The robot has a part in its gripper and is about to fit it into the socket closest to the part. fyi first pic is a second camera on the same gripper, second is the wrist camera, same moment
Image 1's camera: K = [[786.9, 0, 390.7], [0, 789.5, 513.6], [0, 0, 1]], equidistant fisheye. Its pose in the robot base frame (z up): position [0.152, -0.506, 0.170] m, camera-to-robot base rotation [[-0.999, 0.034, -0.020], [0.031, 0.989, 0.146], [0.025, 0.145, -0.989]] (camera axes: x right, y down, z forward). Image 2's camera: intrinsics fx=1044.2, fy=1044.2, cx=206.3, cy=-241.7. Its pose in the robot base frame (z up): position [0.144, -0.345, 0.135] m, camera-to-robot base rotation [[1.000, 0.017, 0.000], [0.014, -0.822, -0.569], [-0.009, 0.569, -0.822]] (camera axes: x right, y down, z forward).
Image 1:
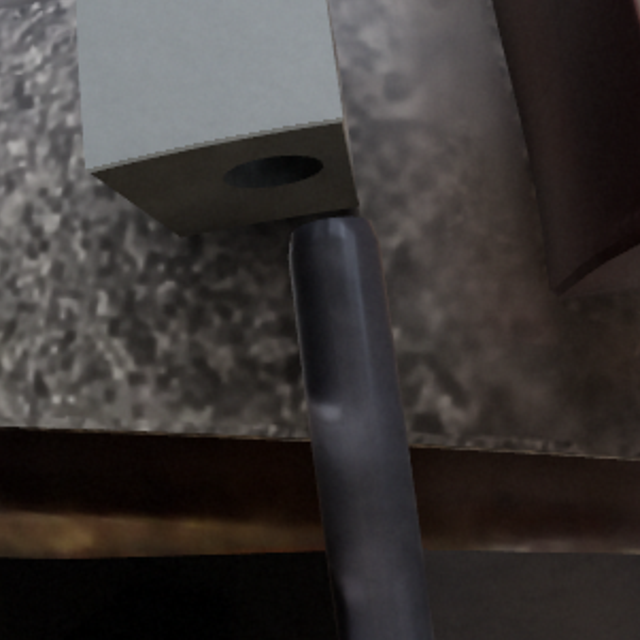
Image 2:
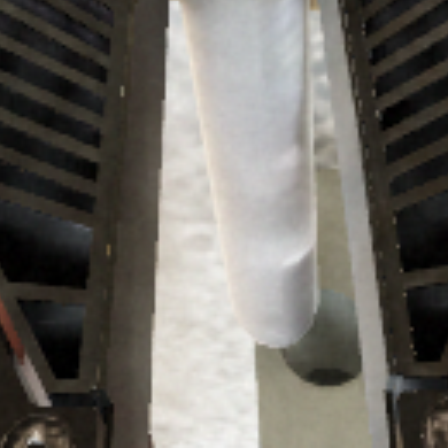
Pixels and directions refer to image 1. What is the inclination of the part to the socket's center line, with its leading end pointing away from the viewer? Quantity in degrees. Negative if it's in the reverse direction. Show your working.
If it were straight, the part would be seen about 77° from end-on
It's seen about 74° from end-on
Its rear end leans 77 - 74 = 3° toward the viewer, so its leading end points away from the viewer
Final answer: 3
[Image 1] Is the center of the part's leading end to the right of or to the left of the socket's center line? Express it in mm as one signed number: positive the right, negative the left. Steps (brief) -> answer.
Leading end at x=331, y=228, socket at x=273, y=172
Gap along the axis ≈ 11.9 mm
Pushed straight in, it lands at x=322, y=164
Its miss has a component of 50.3 px to the right
Scale that way ≈ 5.74 px/mm
Offset = 50.3 / 5.74 = 8.8 mm
Final answer: 8.8
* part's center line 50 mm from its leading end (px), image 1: x=369, y=516
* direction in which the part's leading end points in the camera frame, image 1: [-0.13, -0.99, -0.08]
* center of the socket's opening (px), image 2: x=325, y=336
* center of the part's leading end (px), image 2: x=275, y=307
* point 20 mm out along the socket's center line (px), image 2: x=322, y=279
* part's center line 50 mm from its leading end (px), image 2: x=260, y=158
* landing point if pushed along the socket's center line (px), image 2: x=279, y=339
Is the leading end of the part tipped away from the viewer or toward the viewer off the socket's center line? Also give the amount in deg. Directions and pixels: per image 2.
away, 4°
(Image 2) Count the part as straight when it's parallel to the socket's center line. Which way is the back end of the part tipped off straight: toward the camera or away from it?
The back end is tipped toward the camera.
